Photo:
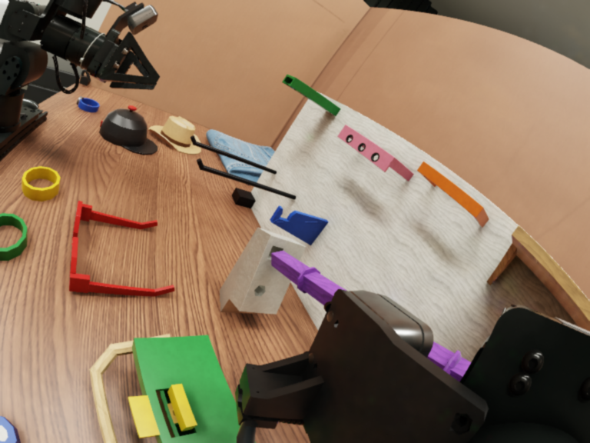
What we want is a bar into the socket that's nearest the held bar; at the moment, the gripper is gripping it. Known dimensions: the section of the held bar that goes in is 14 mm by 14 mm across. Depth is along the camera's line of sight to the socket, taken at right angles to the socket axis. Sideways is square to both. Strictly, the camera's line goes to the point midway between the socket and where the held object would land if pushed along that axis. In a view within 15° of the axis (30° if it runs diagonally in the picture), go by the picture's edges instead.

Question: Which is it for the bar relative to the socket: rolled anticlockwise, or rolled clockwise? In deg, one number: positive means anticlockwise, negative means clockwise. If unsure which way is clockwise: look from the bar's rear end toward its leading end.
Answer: 25.6
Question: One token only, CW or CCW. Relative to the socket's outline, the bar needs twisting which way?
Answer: CW
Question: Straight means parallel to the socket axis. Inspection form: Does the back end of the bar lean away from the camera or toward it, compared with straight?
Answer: The back end leans 4.0° toward the camera.
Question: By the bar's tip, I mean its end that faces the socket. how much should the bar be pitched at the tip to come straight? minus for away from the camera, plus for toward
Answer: +4.0°
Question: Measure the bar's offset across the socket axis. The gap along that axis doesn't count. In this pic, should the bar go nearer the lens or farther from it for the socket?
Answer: Farther
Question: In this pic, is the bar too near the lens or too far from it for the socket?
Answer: Too near
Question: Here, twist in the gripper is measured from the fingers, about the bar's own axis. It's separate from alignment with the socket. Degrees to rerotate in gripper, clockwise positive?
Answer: +22.0°
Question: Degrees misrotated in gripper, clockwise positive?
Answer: -22.0°
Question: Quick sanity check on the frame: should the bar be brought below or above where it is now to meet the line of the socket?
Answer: Above
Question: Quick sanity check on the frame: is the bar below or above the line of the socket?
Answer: Below
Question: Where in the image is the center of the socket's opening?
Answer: [275, 253]
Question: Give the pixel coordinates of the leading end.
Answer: [277, 258]
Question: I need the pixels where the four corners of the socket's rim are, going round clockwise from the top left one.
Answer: [272, 245], [283, 248], [278, 261], [267, 258]
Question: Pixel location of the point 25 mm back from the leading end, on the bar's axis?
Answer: [290, 267]
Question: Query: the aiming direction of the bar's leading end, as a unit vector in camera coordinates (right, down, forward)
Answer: [-0.55, -0.24, 0.80]
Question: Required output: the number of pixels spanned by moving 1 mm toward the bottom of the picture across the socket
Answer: 1.0
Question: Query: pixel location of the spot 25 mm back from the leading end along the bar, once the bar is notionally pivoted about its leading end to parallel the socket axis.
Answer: [291, 267]
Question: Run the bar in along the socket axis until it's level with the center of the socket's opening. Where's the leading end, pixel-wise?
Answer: [272, 254]
